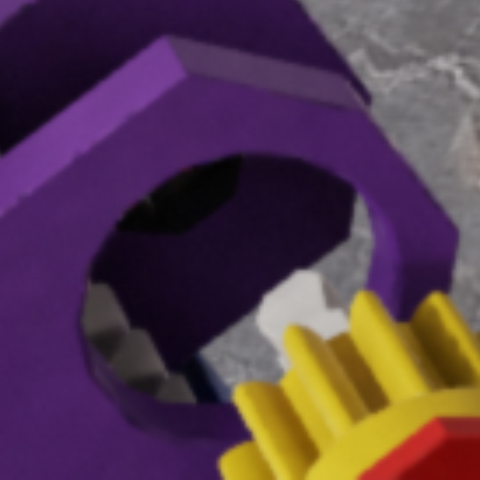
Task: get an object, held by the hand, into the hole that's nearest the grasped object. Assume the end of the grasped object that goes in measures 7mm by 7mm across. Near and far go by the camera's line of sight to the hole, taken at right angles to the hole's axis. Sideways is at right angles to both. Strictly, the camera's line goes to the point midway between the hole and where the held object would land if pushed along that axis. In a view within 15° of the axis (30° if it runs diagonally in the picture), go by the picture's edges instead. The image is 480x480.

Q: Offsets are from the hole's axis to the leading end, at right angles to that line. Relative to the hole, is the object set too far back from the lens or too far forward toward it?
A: Too far forward toward the lens, 0.8 mm.
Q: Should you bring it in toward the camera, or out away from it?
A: Out away from it
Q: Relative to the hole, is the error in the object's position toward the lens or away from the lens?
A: Toward the lens
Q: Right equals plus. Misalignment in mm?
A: 4.3 mm
